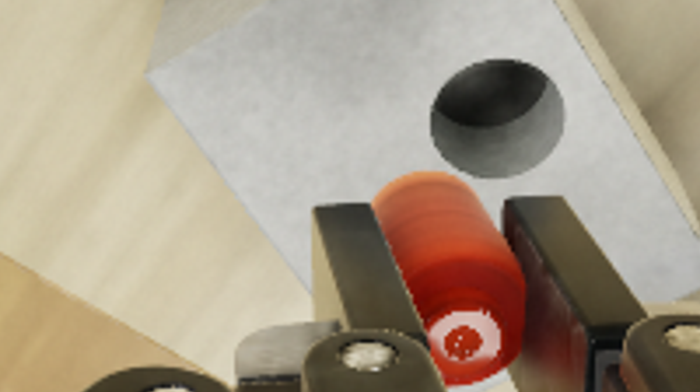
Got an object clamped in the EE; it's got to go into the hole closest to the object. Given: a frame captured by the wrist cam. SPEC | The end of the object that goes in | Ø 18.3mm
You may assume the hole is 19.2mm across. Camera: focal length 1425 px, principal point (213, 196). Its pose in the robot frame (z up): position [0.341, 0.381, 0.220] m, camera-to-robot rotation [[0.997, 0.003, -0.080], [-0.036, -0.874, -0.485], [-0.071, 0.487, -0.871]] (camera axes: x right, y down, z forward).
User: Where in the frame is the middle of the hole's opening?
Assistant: (497, 120)

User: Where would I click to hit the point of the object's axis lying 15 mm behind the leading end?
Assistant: (442, 282)

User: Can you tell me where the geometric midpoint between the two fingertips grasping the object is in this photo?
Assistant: (437, 275)

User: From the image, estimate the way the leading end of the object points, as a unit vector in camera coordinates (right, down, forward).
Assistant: [-0.03, -0.47, 0.88]

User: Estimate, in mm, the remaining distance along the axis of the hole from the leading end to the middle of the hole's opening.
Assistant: 24 mm

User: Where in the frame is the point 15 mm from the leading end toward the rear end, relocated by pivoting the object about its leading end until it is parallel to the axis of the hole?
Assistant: (430, 284)

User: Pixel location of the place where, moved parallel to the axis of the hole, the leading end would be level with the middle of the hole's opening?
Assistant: (413, 139)

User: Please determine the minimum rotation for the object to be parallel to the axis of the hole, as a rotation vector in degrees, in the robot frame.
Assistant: [1, -6, 0]

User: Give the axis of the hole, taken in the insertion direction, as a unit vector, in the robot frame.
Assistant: [0.00, 0.00, -1.00]

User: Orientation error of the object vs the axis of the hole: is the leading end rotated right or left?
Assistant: left

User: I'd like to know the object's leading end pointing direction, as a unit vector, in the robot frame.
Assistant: [-0.10, -0.02, -0.99]

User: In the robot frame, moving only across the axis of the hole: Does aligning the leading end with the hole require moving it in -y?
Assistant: no

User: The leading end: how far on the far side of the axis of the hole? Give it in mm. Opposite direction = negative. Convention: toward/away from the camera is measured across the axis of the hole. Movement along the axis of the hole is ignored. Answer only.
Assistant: 1
